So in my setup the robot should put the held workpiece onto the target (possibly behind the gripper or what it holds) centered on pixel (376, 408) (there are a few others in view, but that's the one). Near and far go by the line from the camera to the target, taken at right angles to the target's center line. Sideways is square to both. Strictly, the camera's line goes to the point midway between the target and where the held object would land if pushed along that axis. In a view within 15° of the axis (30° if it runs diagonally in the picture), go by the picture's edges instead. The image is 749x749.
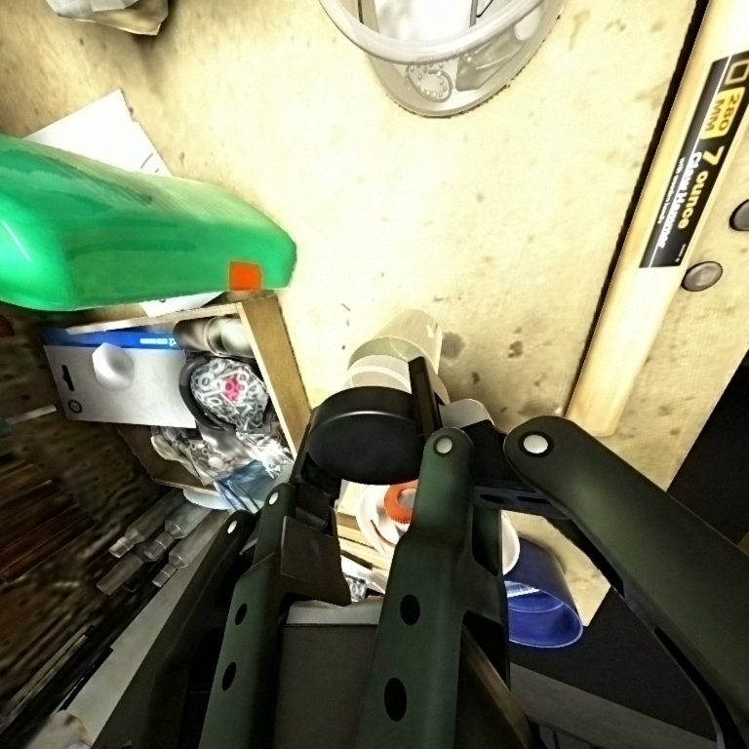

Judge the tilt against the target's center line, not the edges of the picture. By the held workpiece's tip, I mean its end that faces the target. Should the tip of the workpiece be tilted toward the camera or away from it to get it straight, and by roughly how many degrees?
Away from the camera, 9°
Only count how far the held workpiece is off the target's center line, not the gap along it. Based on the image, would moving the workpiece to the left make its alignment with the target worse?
No
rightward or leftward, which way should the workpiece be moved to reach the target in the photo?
leftward
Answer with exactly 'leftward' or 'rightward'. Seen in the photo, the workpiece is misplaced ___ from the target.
rightward
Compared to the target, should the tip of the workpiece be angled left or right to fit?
Right.
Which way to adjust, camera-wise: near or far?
Near.
